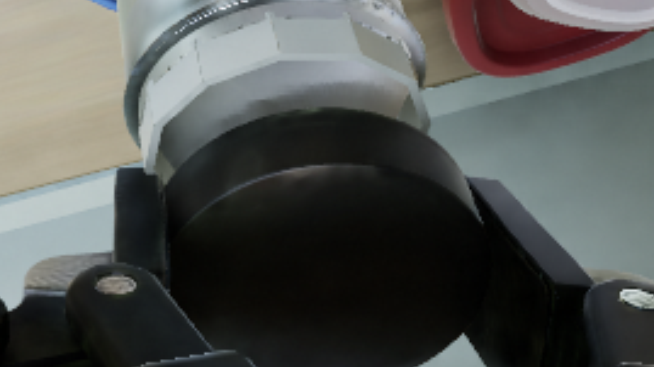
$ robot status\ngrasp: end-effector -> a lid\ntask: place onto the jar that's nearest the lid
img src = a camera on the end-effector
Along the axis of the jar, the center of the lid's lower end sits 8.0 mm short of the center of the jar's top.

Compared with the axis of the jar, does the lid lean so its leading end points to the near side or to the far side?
far side
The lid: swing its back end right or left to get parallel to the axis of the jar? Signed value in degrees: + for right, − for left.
1
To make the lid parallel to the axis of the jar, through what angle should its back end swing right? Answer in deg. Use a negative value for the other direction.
1
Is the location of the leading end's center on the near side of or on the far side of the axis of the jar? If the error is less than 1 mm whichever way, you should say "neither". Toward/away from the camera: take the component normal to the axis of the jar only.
far side
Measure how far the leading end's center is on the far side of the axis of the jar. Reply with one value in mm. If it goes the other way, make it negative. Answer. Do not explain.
12.3
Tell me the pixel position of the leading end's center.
(309, 232)
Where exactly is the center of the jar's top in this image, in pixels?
(285, 147)
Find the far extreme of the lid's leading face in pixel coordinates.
(333, 333)
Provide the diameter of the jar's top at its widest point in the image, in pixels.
289 px
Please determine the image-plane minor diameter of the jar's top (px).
165 px
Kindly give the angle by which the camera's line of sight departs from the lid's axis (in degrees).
46°
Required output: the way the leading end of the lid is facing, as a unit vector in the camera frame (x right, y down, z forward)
[0.01, -0.58, 0.82]
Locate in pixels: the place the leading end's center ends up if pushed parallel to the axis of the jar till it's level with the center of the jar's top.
(298, 189)
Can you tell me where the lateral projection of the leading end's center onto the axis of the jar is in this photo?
(296, 191)
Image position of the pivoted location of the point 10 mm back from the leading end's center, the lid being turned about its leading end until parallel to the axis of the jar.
(323, 289)
